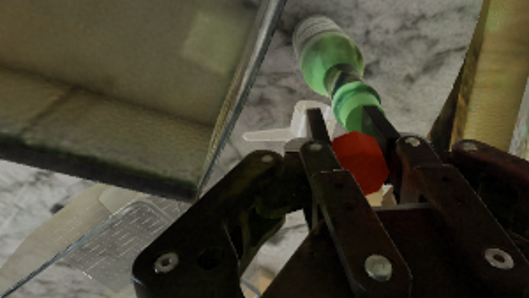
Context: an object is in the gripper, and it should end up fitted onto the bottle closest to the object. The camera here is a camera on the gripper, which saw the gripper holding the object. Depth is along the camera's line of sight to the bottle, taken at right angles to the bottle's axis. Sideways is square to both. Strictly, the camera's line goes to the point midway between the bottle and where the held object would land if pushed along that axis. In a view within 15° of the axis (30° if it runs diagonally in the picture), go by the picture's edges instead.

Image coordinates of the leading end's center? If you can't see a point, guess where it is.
(352, 155)
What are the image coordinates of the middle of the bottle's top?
(365, 121)
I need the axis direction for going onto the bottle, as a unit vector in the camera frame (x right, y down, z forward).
[-0.08, -0.37, 0.93]
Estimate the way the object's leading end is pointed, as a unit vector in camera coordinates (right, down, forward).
[-0.05, -0.39, 0.92]
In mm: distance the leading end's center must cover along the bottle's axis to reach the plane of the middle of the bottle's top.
33 mm
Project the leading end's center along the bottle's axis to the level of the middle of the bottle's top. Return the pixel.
(337, 118)
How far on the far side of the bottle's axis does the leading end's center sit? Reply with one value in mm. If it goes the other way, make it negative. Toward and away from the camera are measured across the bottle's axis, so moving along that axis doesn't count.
-9
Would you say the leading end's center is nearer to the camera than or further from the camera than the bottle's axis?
nearer
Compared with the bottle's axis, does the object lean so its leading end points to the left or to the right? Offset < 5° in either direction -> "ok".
ok
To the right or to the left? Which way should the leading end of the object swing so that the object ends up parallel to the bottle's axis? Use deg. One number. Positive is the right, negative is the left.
-2
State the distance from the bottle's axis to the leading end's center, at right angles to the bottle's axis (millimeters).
16
